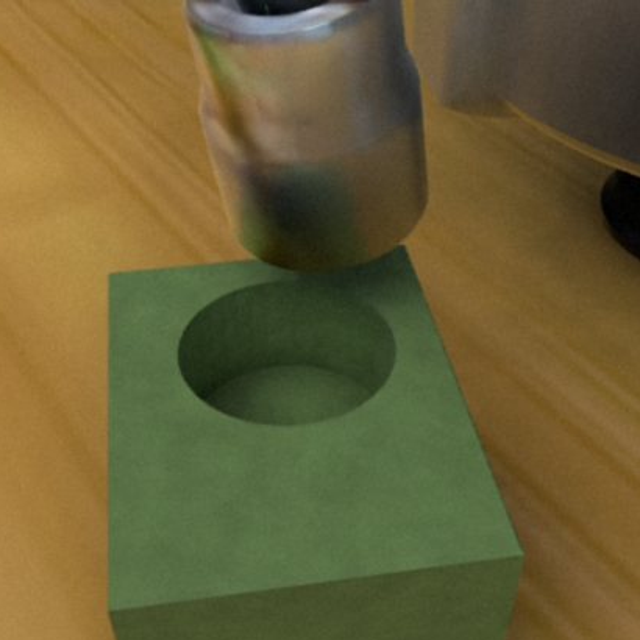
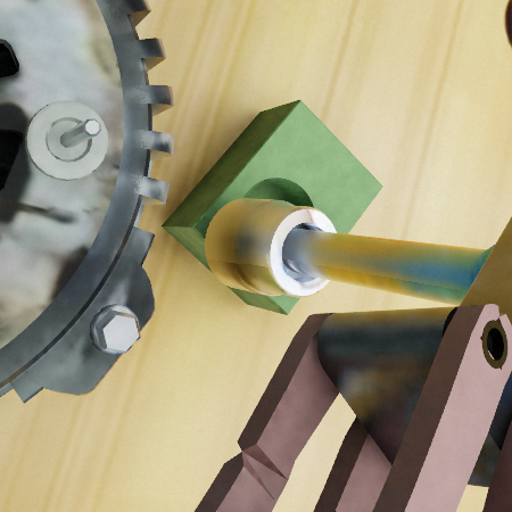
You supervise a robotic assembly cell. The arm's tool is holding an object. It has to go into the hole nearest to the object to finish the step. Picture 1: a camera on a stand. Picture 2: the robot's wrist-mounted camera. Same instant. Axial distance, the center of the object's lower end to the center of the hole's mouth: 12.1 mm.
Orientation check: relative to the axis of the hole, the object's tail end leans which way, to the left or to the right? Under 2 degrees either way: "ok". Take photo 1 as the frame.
Left
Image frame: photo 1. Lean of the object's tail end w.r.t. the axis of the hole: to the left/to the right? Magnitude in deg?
8 degrees left
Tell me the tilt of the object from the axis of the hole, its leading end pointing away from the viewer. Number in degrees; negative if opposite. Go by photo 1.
6
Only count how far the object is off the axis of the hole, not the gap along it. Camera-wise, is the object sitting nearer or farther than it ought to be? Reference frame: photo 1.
farther
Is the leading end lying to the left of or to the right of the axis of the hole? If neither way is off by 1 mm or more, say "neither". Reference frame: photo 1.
Right
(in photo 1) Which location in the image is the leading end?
(328, 205)
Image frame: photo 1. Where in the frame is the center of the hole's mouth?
(287, 347)
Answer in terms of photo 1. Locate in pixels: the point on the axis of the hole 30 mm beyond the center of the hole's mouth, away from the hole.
(281, 166)
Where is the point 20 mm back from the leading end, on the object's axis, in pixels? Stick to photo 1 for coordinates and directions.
(307, 90)
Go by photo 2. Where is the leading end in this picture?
(242, 243)
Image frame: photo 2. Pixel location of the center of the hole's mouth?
(277, 221)
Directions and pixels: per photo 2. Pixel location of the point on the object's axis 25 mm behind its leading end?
(285, 249)
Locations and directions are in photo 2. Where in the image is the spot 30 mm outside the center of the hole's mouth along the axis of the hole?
(315, 221)
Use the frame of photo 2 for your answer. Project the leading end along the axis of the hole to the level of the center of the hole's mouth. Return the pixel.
(230, 242)
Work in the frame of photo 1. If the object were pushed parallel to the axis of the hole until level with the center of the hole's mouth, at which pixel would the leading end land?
(327, 269)
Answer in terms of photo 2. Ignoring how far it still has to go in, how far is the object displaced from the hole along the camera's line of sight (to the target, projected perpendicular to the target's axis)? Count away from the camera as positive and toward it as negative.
-18.1 mm
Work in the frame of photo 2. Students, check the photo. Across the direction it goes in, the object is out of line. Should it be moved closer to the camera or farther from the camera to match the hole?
Farther
